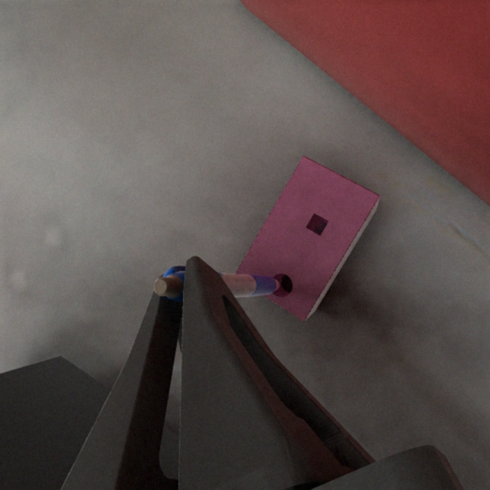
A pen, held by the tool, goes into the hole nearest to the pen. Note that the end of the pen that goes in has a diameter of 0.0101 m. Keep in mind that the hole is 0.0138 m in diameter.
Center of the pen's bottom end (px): (276, 285)
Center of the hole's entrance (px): (281, 285)
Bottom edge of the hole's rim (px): (281, 297)
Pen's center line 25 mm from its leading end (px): (265, 285)
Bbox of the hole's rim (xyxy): [269, 273, 292, 296]
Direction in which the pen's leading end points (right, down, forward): [0.30, 0.09, 0.95]
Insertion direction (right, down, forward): [0.27, 0.05, 0.96]

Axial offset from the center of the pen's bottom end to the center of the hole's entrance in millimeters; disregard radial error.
Can't tell exactly from nearly end-on: roughly 0 to 23 mm. A side view would settle it.
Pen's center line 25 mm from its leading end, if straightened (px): (267, 287)
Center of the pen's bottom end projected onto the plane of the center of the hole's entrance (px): (277, 284)

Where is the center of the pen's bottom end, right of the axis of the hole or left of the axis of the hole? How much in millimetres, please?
2.2 mm left

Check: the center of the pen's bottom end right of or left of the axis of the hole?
Left

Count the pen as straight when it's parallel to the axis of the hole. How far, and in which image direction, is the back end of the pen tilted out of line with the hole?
2° to the left

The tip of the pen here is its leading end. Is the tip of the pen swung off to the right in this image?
Yes.

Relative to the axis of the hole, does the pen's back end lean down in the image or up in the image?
Up

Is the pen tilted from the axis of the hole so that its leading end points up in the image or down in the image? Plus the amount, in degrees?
3 deg down
